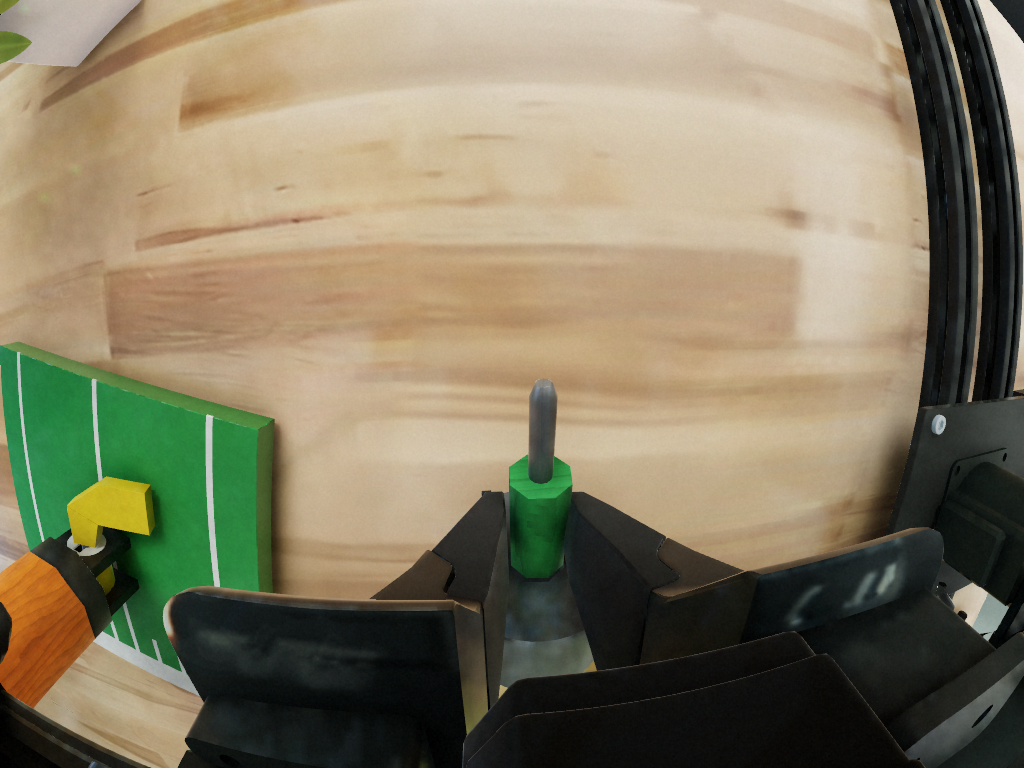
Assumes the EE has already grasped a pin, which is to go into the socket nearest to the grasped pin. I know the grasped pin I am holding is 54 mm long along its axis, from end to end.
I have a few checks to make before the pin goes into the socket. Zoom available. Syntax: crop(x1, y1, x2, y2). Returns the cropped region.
crop(450, 390, 680, 620)
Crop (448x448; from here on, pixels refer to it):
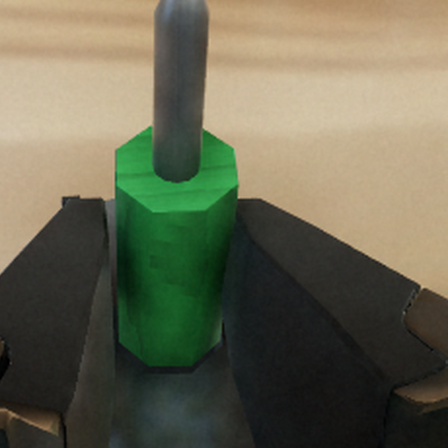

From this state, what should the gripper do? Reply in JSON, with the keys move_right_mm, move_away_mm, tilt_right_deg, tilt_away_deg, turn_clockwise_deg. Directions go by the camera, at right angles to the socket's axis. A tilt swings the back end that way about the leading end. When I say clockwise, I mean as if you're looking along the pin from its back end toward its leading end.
{"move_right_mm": -0.3, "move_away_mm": 0.2, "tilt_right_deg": 0, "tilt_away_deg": -2, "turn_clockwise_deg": 0}
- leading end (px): [168, 325]
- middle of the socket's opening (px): [166, 326]
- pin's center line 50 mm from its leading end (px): [181, 20]
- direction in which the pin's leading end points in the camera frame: [0.01, 0.82, 0.57]
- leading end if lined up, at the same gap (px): [166, 324]
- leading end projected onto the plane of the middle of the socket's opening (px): [168, 328]
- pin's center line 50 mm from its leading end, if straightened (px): [184, 31]
